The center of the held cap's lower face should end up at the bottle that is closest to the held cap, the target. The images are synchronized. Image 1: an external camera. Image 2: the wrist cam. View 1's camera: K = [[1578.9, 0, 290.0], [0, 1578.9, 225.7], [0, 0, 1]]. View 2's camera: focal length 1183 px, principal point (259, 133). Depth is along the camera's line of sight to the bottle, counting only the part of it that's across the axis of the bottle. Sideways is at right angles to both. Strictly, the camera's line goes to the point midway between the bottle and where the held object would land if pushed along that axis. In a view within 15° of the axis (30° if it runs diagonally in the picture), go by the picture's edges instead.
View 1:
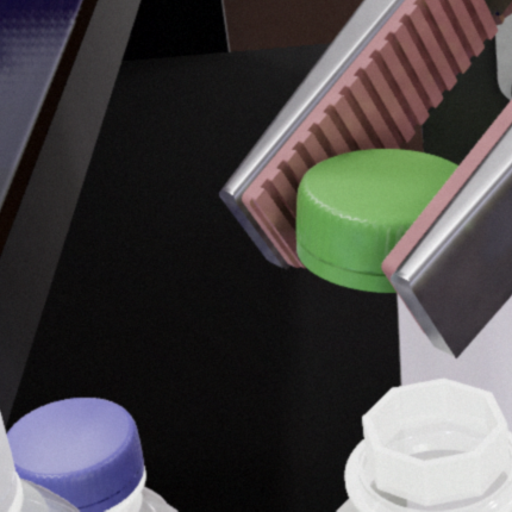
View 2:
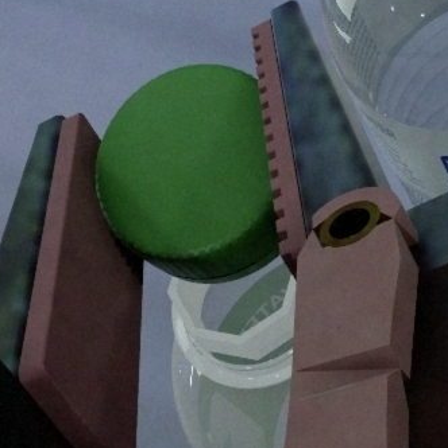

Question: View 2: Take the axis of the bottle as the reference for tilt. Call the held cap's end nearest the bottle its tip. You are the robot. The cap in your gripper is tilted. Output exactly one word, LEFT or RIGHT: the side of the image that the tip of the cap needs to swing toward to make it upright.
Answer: LEFT
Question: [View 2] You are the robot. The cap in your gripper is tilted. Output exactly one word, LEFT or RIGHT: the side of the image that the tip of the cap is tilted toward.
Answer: RIGHT
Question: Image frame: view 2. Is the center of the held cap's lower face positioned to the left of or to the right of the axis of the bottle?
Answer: right
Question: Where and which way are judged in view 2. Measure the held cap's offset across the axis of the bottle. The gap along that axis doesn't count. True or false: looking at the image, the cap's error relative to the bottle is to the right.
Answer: True
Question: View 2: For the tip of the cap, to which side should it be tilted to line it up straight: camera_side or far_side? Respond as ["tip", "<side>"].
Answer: ["tip", "camera_side"]
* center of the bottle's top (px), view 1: (433, 420)
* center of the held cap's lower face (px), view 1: (387, 249)
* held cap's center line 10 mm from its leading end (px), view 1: (389, 192)
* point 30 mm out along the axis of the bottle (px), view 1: (421, 264)
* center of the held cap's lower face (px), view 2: (218, 184)
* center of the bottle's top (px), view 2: (234, 275)
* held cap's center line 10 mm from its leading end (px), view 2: (191, 161)
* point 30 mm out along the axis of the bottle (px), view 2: (159, 198)
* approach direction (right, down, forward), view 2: [0.34, 0.47, 0.81]
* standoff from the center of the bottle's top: 2.9 cm
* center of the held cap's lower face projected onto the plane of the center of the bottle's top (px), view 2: (284, 262)
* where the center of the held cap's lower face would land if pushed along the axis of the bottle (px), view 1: (401, 397)
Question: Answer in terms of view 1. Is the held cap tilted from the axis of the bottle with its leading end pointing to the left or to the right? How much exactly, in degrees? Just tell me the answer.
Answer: 6 deg left
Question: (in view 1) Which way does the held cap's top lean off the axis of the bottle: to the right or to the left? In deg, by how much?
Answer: 6 deg right
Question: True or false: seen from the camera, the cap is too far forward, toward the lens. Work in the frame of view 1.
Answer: False
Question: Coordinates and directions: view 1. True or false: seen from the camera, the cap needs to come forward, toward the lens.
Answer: True
